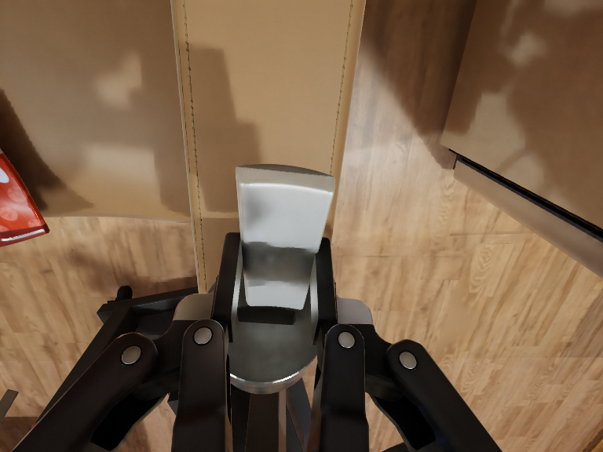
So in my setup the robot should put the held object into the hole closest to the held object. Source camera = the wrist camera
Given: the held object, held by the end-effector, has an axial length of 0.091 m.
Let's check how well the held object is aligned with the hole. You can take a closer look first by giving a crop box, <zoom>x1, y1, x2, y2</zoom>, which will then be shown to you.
<zoom>220, 120, 470, 370</zoom>
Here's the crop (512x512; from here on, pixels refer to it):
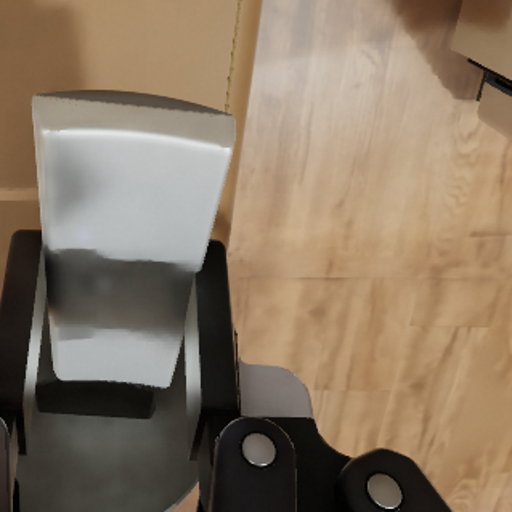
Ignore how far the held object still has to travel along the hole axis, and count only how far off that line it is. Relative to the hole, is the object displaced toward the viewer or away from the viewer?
Away from the viewer
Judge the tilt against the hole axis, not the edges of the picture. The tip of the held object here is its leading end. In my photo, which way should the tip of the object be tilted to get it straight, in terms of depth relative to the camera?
Away from the camera
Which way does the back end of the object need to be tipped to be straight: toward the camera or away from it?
The back end needs to be tipped toward the camera.
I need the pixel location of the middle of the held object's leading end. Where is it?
[113, 370]
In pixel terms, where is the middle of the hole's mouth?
[94, 394]
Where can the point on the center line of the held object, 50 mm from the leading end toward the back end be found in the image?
[122, 264]
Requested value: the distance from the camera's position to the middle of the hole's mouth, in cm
17.8 cm
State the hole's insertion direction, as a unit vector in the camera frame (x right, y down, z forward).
[-0.10, 0.56, 0.82]
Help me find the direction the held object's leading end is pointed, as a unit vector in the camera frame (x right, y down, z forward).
[-0.10, 0.62, 0.78]
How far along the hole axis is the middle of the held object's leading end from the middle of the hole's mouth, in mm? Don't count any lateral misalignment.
9.1 mm
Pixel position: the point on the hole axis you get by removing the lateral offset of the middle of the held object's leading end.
[94, 383]
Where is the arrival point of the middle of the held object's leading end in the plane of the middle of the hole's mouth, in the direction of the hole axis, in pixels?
[112, 383]
